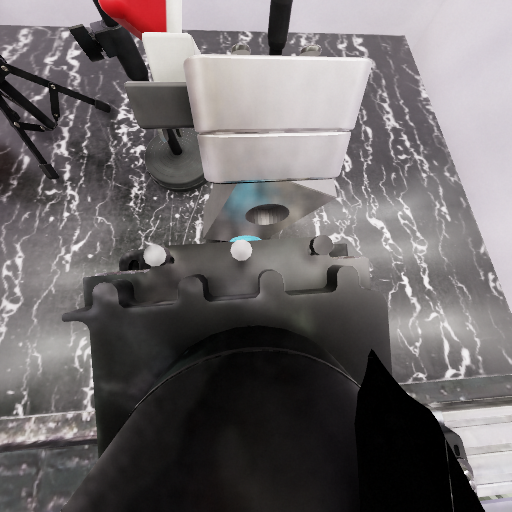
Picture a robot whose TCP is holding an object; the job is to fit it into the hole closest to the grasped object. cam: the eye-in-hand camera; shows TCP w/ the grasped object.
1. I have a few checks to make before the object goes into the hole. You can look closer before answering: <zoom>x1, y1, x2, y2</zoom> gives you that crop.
<zoom>180, 170, 330, 320</zoom>
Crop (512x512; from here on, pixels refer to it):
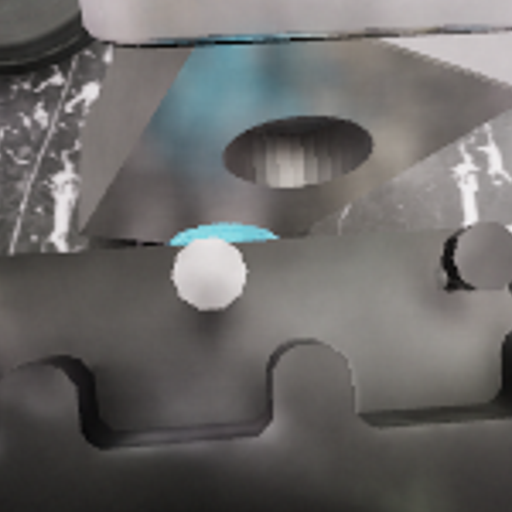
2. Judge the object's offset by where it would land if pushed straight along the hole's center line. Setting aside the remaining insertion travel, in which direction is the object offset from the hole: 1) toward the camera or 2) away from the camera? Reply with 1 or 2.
2
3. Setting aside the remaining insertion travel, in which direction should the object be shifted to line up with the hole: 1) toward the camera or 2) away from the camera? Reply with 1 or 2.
1
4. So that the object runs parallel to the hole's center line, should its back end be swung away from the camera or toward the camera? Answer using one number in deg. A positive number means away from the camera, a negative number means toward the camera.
7.6
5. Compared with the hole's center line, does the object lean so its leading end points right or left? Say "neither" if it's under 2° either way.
neither
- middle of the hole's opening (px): (297, 155)
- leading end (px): (223, 246)
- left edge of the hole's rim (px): (222, 161)
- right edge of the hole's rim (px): (372, 150)
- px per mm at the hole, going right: 3.5
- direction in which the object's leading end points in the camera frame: [-0.07, -0.94, 0.35]
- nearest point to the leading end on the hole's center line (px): (303, 229)
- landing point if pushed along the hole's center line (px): (220, 176)
